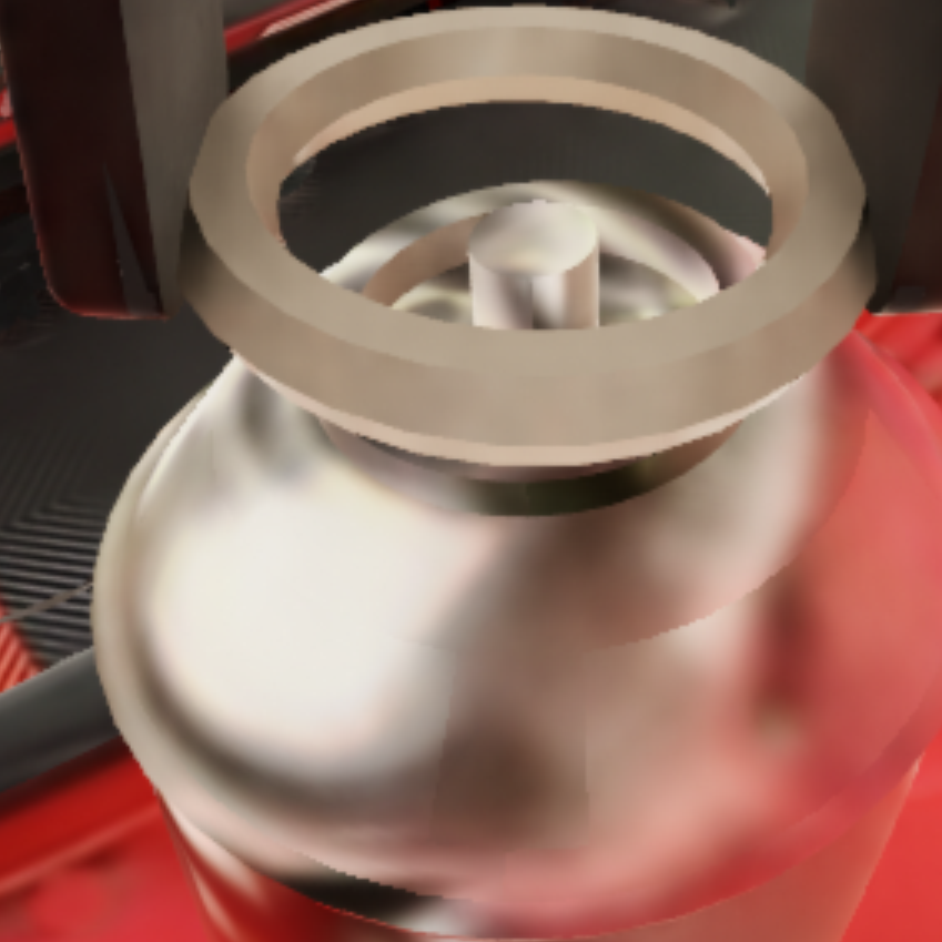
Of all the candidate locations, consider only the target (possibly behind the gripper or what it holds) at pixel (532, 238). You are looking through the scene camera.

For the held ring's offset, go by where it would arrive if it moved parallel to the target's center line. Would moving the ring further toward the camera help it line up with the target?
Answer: No
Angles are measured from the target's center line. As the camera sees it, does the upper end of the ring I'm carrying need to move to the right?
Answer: No
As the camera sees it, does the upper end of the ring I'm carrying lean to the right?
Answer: Yes
